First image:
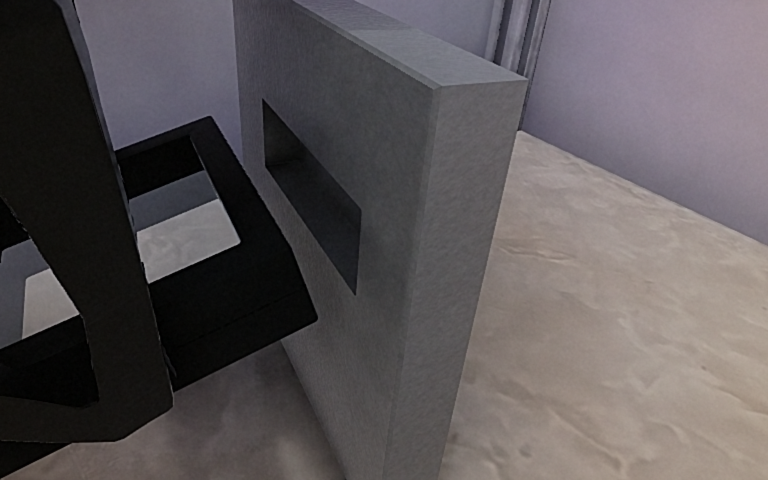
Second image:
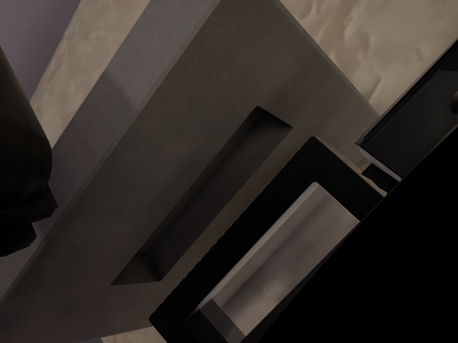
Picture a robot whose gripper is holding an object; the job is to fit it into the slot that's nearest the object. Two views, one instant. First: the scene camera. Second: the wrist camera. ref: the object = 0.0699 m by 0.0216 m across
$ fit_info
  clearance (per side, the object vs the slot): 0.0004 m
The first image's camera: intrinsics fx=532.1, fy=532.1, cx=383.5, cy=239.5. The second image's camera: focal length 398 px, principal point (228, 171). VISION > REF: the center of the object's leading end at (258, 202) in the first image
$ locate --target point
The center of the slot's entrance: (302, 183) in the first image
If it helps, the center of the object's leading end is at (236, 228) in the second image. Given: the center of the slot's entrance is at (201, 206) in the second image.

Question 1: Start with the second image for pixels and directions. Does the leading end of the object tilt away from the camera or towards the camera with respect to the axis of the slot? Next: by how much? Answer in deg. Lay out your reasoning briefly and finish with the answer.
If it were straight, the object would be seen about 66° from end-on
It's seen about 82° from end-on
Its rear end leans 82 - 66 = 16° away from the camera, so its leading end points towards the camera
Final answer: Towards, 16°

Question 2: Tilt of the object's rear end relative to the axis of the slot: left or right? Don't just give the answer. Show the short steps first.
Leading end at (236, 228)
20 mm back along its center line: (286, 279)
If it were straight, that would be at (279, 283)
The difference has a component of 8.6 px right
At about 3.72 px/mm, that's 8.6 / 3.72 = 2.3 mm
Its rear end leans asin(2.3 / 20) = 7° that way, so its leading end points left
Final answer: Right

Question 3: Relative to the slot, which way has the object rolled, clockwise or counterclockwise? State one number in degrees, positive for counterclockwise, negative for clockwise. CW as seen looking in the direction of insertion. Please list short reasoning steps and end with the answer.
Across its leading end, its midline runs from (165, 306) to (318, 136)
Matched to the slot, that would run from (166, 306) to (318, 136)
So it's rolled about 1° clockwise
Final answer: -1
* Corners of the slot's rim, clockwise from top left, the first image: (262, 97), (361, 209), (355, 297), (264, 166)
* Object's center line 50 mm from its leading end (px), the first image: (48, 291)
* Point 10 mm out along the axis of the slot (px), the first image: (264, 188)
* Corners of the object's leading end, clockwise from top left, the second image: (312, 133), (324, 138), (181, 295), (146, 319)
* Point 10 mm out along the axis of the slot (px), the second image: (219, 230)
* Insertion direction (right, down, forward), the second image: [-0.56, -0.66, 0.51]
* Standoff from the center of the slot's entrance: 12.9 mm
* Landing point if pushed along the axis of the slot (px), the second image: (212, 197)
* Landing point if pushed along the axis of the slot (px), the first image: (307, 195)
